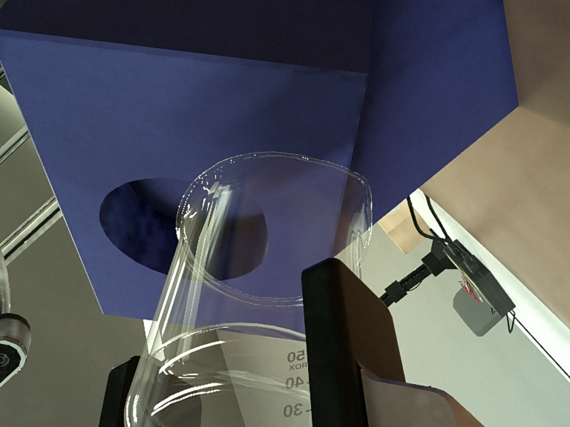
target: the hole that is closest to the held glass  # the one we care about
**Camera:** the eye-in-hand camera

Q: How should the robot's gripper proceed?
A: Swing the held glass's back end 15.5 degrees away from the camera, pivoting on its leading end. Shift the held glass 23.4 mm left and 22.8 mm away from the camera. Then slide it straight in.
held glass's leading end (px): (279, 230)
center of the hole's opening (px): (189, 233)
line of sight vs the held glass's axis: 38.2 degrees
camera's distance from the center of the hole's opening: 16.8 cm
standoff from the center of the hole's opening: 8.6 mm
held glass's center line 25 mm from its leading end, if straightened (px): (265, 318)
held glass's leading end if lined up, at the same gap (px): (182, 258)
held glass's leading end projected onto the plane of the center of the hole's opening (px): (284, 204)
